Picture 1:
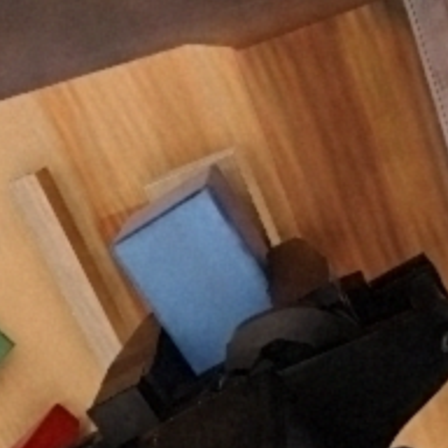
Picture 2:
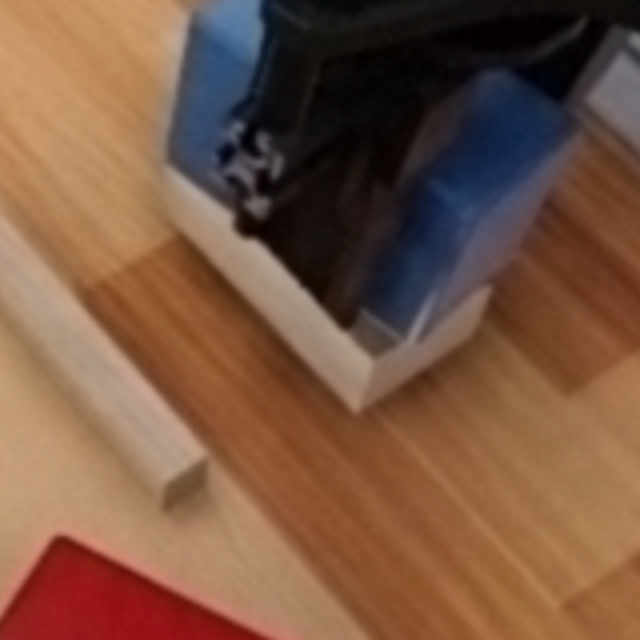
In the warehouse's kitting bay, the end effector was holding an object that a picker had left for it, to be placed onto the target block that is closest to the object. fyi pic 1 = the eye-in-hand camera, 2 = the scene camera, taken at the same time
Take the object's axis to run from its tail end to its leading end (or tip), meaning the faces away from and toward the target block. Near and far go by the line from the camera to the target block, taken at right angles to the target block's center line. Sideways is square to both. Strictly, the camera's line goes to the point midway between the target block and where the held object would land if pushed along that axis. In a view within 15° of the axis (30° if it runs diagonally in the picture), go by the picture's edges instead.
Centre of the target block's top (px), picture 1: (229, 263)
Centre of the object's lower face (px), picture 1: (227, 276)
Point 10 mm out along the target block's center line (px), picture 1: (223, 275)
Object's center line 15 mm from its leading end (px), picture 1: (223, 293)
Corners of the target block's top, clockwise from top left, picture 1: (141, 187), (233, 149), (311, 336), (225, 364)
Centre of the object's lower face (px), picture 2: (334, 211)
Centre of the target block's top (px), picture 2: (326, 212)
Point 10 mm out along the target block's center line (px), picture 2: (336, 168)
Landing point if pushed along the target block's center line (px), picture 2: (331, 224)
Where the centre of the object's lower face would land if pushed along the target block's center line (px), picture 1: (229, 272)
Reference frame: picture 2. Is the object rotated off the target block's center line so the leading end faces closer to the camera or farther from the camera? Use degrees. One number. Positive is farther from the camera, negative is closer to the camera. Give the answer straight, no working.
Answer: -4.7
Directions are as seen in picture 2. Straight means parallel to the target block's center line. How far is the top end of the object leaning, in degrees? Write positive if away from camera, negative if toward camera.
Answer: +4.7°
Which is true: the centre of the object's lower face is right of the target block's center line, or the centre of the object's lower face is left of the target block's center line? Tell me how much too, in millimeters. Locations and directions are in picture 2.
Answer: 1.3 mm right
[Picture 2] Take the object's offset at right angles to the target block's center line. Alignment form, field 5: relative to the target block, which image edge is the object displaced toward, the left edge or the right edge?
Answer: Right edge
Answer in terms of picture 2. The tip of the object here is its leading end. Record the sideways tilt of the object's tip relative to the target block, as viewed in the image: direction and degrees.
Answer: Left, 2.5°
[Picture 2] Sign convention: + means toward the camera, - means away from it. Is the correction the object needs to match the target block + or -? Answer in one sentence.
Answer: The correction is -.
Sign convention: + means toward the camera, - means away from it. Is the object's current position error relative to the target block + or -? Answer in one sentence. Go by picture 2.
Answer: The error is +.
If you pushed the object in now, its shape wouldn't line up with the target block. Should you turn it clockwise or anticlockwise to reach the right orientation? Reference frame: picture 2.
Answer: Turn it clockwise.
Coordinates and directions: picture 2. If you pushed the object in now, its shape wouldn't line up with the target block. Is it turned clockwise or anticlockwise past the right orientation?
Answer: It's turned anticlockwise past it.
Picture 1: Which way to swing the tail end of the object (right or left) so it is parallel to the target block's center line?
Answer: Left
